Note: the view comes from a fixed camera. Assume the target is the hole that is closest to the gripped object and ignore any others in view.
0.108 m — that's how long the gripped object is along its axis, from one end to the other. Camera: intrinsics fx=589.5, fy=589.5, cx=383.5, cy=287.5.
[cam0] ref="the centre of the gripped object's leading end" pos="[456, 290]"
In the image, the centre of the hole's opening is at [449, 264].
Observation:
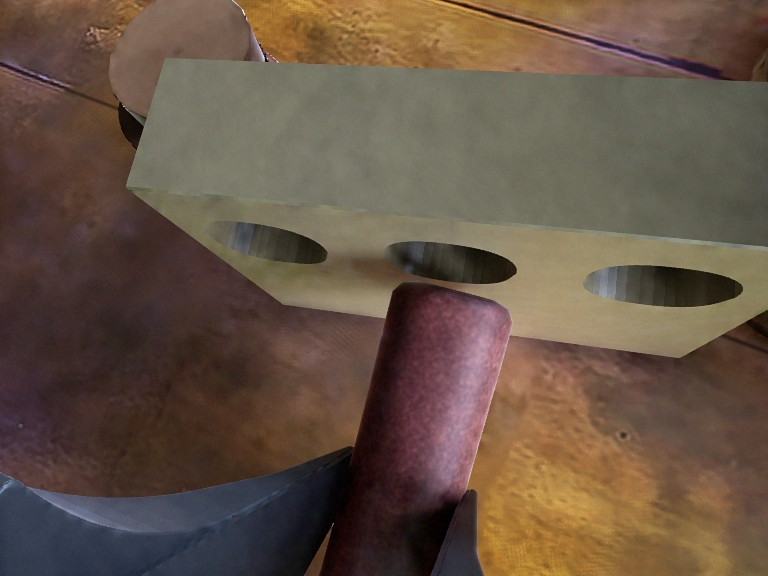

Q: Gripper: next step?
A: Tilt the gripped object's back end 6° right and 14° toward the camera, pivoting on its leading end. Shift the gripped object 3 mm left and 3 mm toward the camera. Then guide it straight in.
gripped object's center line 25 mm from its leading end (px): [432, 382]
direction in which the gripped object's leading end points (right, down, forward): [0.25, -0.97, -0.01]
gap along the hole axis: 6 mm
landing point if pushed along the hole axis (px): [459, 269]
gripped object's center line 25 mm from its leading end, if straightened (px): [442, 384]
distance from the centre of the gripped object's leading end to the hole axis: 4 mm
